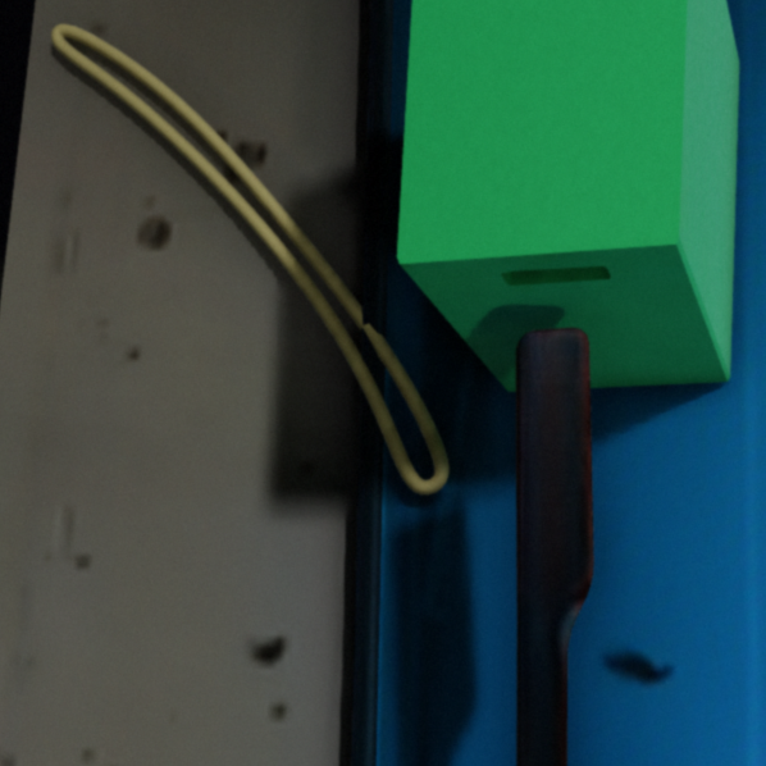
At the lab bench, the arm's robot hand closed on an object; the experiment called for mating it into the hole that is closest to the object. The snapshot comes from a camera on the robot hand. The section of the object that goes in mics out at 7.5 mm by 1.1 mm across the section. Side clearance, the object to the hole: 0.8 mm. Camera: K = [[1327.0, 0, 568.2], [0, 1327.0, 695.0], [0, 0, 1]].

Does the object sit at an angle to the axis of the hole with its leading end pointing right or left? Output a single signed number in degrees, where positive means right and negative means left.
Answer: 0

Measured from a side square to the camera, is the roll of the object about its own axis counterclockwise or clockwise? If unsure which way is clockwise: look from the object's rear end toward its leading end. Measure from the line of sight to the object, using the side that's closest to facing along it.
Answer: Clockwise

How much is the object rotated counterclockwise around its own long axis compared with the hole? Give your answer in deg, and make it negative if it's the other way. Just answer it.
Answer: -31

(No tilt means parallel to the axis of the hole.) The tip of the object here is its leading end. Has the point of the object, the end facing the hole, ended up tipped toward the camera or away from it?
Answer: Toward the camera

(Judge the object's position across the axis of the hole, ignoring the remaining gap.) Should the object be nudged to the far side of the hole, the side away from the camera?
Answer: No

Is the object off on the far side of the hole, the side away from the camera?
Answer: Yes
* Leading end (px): (555, 326)
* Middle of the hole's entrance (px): (555, 275)
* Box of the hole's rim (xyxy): [500, 266, 610, 285]
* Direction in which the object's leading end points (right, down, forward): [0.04, -1.00, 0.06]
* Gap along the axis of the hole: 3.5 mm
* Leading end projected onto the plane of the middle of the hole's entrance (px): (557, 286)
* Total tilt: 3°
